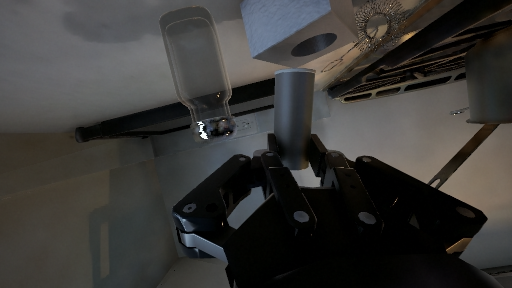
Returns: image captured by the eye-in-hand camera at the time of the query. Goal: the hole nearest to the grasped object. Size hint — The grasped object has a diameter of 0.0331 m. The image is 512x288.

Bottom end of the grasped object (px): (294,71)
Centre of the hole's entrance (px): (313,46)
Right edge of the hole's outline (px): (336,37)
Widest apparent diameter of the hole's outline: 49 px
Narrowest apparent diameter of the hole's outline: 16 px
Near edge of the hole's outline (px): (312,36)
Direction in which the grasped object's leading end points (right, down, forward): [0.01, -0.98, -0.21]
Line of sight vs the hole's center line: 70°
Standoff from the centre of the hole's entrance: 15.5 mm
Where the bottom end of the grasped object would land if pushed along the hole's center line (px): (290,52)

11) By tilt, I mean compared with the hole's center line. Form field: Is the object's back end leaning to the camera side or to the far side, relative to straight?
The back end leans 5° to the far side.

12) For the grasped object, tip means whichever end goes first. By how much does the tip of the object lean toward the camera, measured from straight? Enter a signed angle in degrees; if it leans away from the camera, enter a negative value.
5°

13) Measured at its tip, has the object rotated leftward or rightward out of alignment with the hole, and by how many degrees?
Rightward, 15°

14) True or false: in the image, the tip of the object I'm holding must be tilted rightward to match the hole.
False
